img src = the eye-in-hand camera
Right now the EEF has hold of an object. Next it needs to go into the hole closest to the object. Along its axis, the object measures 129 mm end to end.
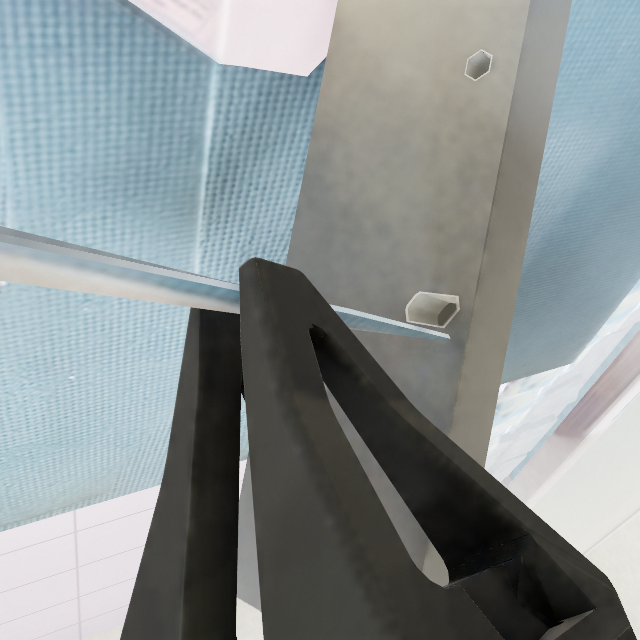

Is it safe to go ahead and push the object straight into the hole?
Not yet. Tilt the object's back end 6° further from the camera, pivoting on its leading end. Move the object 6.6 mm toward the top of the picture and 6.9 mm further from the camera. Then guide it straight in.
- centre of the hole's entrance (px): (431, 309)
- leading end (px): (435, 335)
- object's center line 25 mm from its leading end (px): (387, 326)
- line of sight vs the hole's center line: 33°
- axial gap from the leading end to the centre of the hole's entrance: 5.5 mm
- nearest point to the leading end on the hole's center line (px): (420, 306)
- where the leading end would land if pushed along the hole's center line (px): (445, 338)
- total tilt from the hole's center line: 6°
